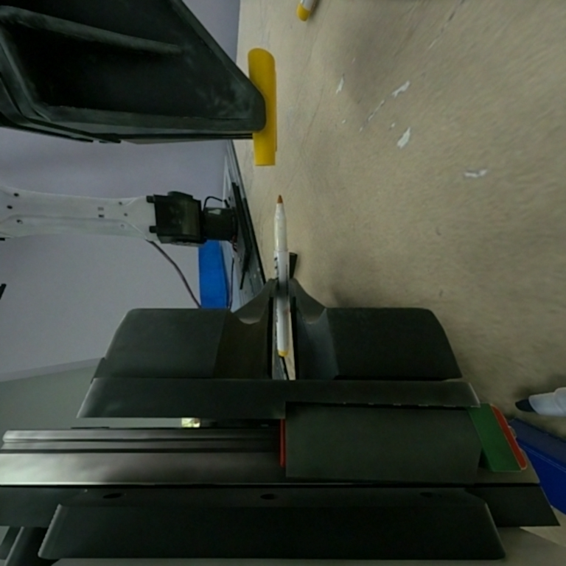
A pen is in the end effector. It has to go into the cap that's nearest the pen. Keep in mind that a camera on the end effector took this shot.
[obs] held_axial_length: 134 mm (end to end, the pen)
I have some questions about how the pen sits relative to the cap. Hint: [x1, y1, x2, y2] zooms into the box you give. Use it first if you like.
[210, 140, 320, 250]
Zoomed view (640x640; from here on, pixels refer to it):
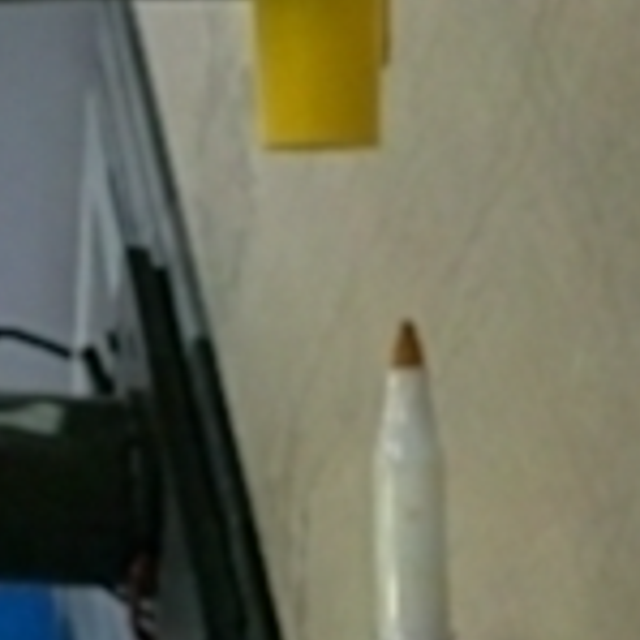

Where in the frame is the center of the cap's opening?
(322, 148)

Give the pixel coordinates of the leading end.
(407, 319)

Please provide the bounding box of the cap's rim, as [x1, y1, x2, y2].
[270, 146, 373, 150]

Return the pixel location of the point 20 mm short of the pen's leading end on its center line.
(412, 516)

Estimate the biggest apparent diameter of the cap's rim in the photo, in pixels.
103

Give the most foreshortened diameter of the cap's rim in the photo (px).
5

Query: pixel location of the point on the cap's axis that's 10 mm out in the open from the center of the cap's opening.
(327, 270)

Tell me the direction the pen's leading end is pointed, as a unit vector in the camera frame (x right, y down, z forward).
[-0.02, -0.87, -0.50]

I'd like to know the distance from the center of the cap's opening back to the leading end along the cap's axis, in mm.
15

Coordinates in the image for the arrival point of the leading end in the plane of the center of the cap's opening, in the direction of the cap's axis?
(405, 151)

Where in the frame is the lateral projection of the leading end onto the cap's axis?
(329, 325)

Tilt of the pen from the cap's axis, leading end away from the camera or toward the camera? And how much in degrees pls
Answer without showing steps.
2° toward

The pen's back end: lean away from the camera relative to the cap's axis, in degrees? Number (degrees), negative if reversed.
2

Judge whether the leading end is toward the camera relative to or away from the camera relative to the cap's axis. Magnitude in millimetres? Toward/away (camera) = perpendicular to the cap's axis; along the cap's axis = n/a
Hard to tell from this view: somewhere between 4 mm toward and 24 mm away. A closer look or another angle would help.
